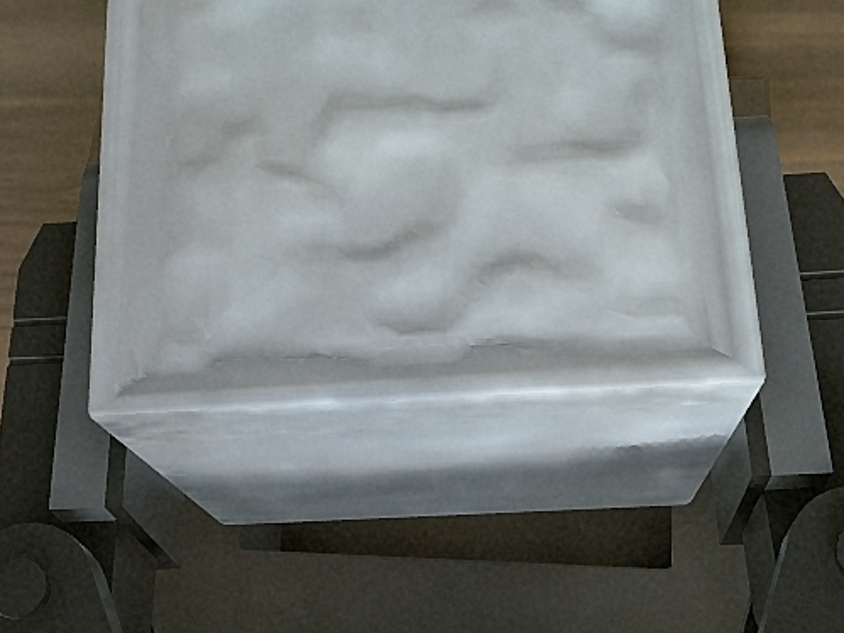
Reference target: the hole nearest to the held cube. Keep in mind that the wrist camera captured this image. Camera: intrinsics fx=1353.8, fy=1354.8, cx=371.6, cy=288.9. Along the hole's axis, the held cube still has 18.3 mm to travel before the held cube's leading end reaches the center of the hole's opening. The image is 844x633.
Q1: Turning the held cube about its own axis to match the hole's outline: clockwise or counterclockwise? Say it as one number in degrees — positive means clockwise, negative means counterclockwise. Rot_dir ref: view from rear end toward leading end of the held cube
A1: 6

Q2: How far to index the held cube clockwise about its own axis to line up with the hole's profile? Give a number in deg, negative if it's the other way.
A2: 6

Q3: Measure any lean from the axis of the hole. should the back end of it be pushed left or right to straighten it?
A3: left

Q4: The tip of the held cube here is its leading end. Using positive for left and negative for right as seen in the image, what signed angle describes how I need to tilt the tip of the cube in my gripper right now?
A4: -2°

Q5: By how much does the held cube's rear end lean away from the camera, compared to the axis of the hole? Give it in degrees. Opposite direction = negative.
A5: -7
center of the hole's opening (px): (461,365)
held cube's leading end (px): (443,307)
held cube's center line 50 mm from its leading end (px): (407,126)
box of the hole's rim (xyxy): [237, 191, 673, 569]
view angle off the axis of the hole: 23°
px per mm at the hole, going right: 7.5
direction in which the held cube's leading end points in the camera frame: [0.11, 0.32, 0.94]
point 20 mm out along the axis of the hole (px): (440,304)
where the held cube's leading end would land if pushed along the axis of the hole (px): (462,362)
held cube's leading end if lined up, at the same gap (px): (442,310)
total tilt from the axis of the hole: 7°
